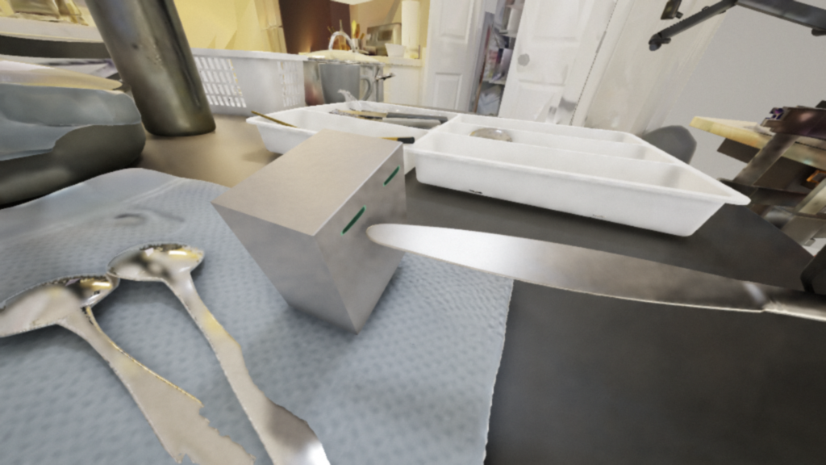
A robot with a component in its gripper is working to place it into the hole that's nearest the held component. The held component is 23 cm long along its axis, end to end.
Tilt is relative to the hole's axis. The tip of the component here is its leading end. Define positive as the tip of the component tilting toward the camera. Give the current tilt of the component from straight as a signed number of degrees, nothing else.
10

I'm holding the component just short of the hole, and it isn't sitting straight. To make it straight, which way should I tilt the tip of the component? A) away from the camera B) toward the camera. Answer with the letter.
A

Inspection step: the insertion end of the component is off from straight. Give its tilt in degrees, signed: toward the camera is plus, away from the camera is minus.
10°

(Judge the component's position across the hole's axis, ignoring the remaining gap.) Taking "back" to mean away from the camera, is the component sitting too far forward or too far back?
too far back

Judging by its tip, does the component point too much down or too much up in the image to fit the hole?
down

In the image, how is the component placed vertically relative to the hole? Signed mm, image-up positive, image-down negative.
-2 mm

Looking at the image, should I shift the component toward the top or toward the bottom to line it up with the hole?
Shift it toward the top of the image.
